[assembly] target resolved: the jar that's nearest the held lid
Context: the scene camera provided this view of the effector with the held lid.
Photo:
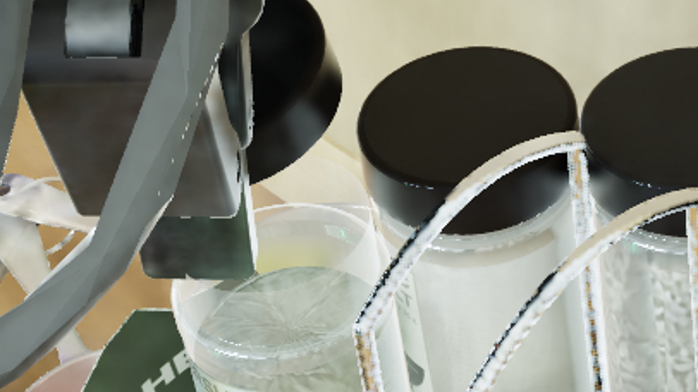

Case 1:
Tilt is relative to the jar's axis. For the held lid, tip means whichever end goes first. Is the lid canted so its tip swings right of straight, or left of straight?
Right
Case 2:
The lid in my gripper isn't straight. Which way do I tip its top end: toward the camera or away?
Away from the camera.
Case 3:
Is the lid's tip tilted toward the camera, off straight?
No.
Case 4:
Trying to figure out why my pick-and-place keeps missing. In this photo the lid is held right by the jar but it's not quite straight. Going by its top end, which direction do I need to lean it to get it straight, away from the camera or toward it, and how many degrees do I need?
Away from the camera, 5°
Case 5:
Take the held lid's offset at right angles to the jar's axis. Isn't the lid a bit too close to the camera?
No
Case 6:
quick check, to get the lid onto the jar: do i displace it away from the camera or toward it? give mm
toward the camera, 13.2 mm
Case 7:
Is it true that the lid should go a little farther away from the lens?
No
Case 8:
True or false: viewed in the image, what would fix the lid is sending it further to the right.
True
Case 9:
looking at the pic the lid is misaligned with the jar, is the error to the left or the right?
to the left
